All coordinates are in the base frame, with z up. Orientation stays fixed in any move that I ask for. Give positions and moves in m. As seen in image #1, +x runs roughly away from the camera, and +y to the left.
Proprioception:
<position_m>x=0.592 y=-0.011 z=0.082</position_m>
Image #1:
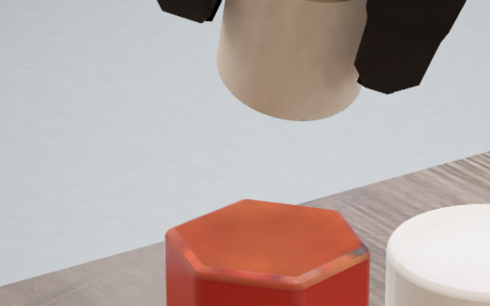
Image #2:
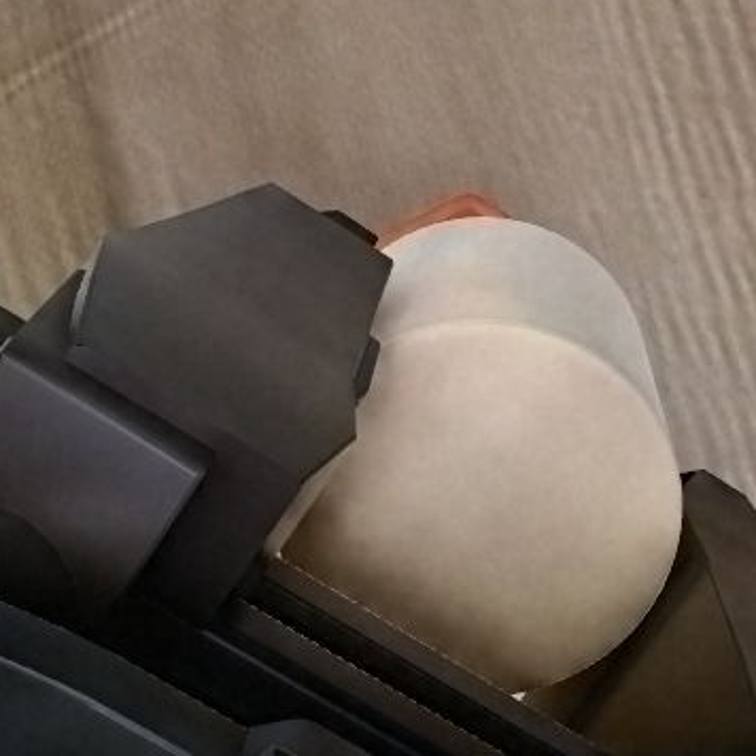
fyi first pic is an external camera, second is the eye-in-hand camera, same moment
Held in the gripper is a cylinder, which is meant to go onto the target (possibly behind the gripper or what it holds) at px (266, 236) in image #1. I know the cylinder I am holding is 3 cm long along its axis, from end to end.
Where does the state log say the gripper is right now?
x=0.592 y=-0.011 z=0.082
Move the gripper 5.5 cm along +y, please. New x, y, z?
x=0.592 y=0.044 z=0.082
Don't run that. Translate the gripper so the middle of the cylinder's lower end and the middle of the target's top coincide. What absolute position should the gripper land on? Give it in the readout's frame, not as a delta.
x=0.593 y=-0.007 z=0.046
